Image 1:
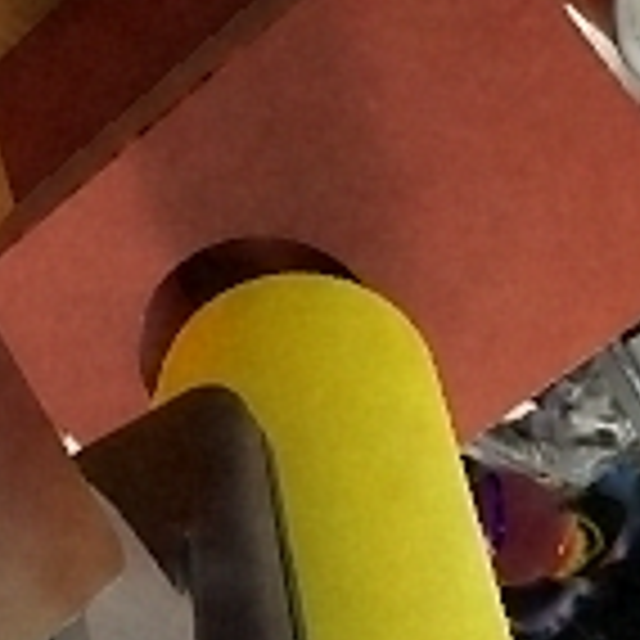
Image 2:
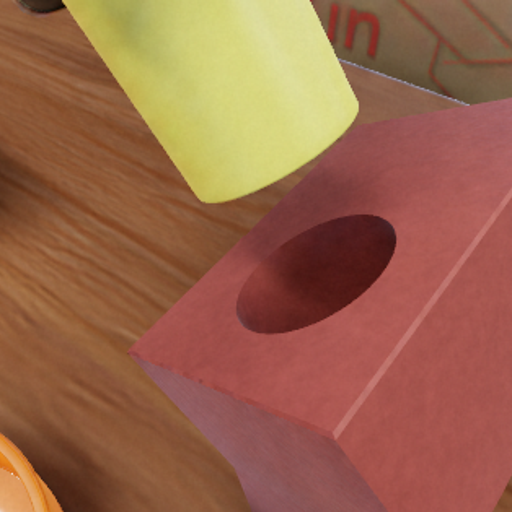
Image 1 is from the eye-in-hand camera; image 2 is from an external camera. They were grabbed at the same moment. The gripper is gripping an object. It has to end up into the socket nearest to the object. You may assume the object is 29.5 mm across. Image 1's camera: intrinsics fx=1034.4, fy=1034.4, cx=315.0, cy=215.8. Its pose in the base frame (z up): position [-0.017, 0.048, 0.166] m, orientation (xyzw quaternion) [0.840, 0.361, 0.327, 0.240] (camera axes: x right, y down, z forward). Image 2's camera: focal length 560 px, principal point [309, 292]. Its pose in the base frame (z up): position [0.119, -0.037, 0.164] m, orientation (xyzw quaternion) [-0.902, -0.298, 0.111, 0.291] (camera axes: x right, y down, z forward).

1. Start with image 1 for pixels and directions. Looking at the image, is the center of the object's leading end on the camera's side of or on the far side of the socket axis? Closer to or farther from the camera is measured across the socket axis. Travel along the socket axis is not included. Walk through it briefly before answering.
Image 1: leading end at [298, 402], socket at [261, 352]
Image 2: leading end at [276, 149], socket at [312, 269]
Let g be the gap along the axis, d the offset away from image 1's camera, and s the offset to the right in image 1
s ≈ 4.4 mm
In image 1 it looks 5.0 mm out along the axis: 0.45 g + 0.89 d - 0.03 s = 5.0
In image 2 it looks 19.6 mm out along the axis: 0.88 g - 0.47 d - 0.08 s = 19.6
Solving: g = 20.3 mm, d = -4.5 mm
So: camera's side

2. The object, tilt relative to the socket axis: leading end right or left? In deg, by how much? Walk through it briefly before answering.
Leading end at [298, 402]
20 mm back along its center line: [299, 512]
If it were straight, that would be at [299, 516]
The difference has a component of 0.3 px left
At about 11.46 px/mm, that's 0.3 / 11.46 = 0.0 mm
Its back end leans asin(0.0 / 20) = 0° that way
So: 0 degrees

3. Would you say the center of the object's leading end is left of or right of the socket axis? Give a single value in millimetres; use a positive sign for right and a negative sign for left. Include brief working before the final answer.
Leading end at [298, 402], socket at [261, 352]
Gap along the axis ≈ 20.3 mm
Pushed straight in, it lands at [298, 321]
Its miss has a component of 35.3 px right
Scale that way ≈ 8.02 px/mm
Offset = 35.3 / 8.02 = 4.4 mm
So: 4.4
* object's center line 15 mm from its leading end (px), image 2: [225, 62]
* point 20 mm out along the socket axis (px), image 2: [253, 173]
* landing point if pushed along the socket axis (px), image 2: [332, 246]
